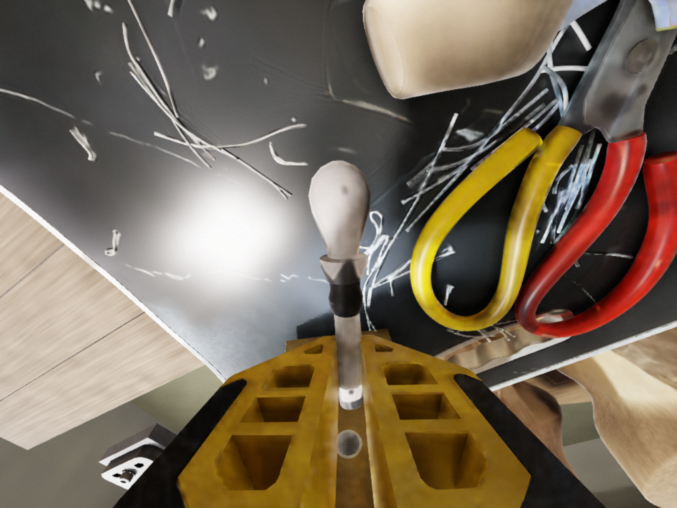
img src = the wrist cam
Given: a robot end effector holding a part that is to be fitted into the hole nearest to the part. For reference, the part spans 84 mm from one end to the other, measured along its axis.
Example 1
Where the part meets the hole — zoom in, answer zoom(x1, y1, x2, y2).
zoom(270, 320, 440, 490)
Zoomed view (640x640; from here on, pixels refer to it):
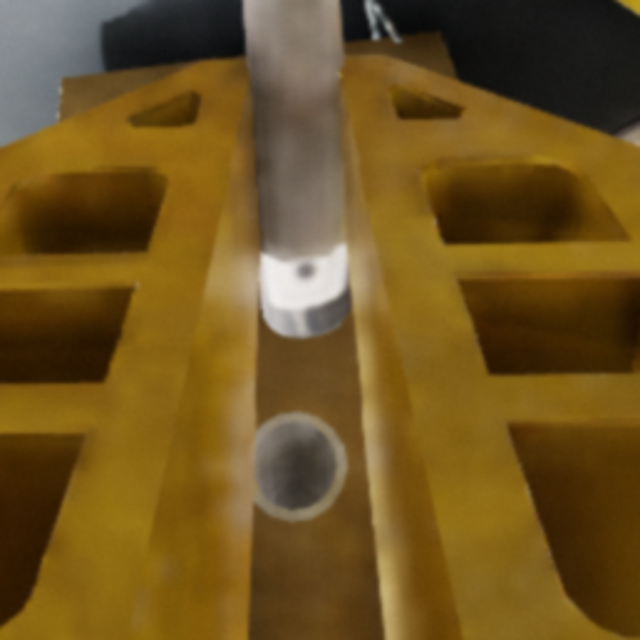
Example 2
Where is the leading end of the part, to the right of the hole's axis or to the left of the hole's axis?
right
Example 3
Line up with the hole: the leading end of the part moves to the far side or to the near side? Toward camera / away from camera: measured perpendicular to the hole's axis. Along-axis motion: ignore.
far side
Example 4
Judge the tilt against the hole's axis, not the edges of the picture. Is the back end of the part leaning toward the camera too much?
No
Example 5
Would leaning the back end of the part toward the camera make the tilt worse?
No
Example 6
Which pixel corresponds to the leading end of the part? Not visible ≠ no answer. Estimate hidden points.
(307, 320)
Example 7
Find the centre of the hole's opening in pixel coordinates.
(294, 464)
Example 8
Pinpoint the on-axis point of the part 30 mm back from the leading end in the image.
(294, 50)
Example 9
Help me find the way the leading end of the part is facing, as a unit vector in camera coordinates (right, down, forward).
[0.05, 0.96, 0.28]
